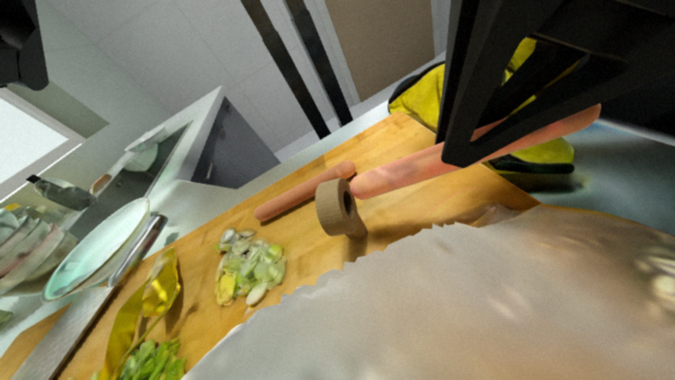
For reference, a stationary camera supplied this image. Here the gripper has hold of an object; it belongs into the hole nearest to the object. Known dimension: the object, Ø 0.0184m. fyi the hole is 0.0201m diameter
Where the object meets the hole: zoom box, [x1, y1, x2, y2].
[330, 140, 450, 260]
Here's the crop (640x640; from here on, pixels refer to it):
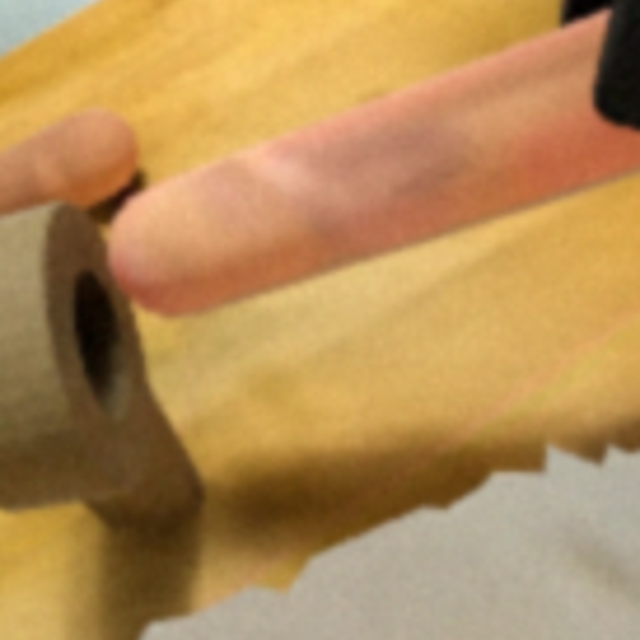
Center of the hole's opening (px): (102, 343)
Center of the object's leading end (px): (114, 271)
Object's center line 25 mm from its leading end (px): (285, 211)
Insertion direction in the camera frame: [-0.91, 0.23, 0.33]
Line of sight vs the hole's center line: 73°
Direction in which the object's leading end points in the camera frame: [-0.85, 0.31, 0.42]
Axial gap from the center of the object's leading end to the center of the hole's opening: 1.8 mm
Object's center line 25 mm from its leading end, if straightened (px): (294, 227)
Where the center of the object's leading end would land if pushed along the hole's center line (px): (102, 274)
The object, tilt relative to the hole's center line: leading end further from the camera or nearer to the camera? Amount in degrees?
6° further
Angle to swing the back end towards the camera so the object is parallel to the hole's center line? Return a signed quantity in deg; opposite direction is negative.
-6
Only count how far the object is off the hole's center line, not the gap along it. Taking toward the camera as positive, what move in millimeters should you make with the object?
7.5 mm
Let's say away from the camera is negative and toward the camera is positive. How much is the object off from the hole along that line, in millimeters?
-7.5 mm
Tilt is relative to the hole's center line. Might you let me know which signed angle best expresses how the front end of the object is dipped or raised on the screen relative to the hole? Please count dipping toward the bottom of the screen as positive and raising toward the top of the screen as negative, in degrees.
+5°
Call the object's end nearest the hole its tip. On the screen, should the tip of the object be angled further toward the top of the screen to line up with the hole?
Yes
